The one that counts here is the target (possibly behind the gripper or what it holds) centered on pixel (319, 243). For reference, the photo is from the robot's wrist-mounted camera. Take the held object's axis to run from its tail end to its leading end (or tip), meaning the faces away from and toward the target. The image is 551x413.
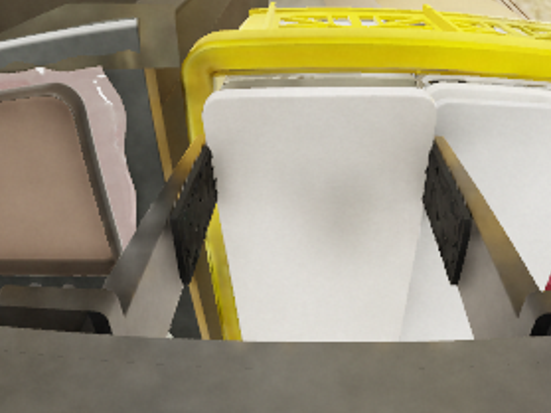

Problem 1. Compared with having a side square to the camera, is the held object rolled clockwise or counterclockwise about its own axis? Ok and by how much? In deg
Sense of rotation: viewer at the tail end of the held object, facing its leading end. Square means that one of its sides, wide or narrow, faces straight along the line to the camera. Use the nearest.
0°

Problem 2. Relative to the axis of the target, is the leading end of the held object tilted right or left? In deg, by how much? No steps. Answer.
2° right

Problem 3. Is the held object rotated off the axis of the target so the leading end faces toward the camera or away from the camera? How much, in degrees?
4° toward

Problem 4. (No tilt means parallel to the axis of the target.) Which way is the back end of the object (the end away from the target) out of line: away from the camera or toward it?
Away from the camera

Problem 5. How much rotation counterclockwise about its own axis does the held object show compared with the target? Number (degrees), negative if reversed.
1

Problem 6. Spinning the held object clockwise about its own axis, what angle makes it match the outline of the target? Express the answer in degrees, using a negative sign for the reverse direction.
1

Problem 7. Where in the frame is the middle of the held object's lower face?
(320, 266)

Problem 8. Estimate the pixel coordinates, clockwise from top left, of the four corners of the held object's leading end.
(200, 90), (436, 87), (390, 369), (251, 369)

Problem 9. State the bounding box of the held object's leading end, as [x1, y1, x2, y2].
[200, 87, 436, 369]

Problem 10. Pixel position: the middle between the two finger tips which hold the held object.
(320, 165)

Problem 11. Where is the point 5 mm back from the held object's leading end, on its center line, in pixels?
(320, 275)

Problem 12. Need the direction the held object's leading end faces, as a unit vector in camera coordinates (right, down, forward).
[0.02, -0.68, 0.73]

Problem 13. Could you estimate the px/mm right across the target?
2.3

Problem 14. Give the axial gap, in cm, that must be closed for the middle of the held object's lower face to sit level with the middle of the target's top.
1.69 cm

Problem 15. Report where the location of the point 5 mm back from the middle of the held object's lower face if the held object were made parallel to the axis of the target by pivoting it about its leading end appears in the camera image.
(320, 274)

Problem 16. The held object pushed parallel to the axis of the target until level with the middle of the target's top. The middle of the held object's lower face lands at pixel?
(319, 240)

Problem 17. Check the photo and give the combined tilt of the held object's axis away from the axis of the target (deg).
4
